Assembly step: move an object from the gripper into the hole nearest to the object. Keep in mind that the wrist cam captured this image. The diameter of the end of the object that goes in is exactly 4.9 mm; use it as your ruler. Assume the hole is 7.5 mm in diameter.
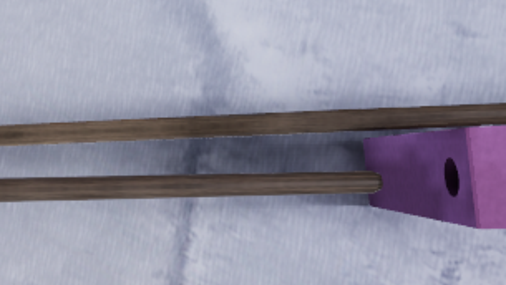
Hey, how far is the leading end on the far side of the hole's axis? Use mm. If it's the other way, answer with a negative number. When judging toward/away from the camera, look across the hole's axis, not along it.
6.4

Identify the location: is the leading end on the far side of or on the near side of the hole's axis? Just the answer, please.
Far side

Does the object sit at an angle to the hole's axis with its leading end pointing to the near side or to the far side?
Far side

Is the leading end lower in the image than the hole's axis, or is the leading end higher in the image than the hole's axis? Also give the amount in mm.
0.4 mm lower

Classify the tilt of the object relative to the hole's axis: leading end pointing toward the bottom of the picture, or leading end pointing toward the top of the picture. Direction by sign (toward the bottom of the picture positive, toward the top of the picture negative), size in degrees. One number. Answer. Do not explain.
1

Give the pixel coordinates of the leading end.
(379, 181)

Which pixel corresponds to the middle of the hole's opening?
(451, 177)

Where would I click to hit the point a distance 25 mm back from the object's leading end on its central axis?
(251, 184)

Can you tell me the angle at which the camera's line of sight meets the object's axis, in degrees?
72

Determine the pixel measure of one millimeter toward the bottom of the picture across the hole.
5.2

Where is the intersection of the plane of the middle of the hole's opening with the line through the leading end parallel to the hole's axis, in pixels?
(440, 179)

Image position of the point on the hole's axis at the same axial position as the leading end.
(388, 179)
